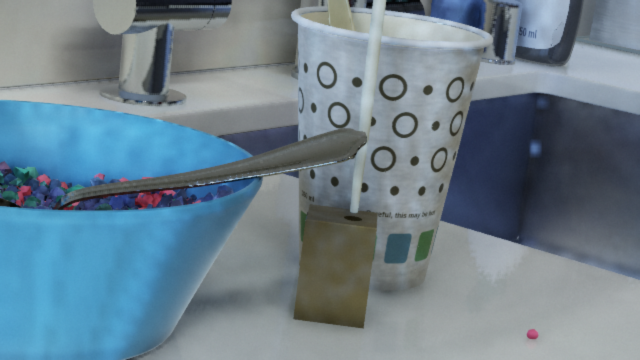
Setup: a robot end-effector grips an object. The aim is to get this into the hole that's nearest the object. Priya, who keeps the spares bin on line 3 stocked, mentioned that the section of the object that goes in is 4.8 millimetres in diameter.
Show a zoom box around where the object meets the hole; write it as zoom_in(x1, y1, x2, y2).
zoom_in(300, 150, 400, 250)
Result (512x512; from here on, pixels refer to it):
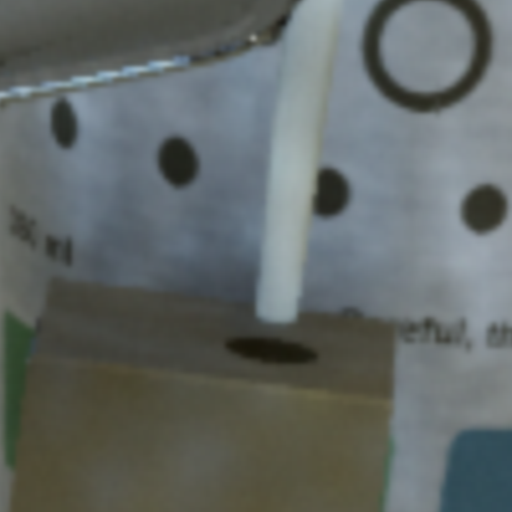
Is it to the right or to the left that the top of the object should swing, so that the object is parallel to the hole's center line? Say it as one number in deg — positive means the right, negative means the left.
0.4
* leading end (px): [275, 319]
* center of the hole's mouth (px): [271, 350]
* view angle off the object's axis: 75.9 deg
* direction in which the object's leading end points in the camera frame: [-0.11, 0.97, 0.23]
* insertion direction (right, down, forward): [-0.12, 0.97, 0.23]
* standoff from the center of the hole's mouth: 2.2 mm
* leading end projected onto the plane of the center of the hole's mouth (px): [271, 345]
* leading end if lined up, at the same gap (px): [274, 324]
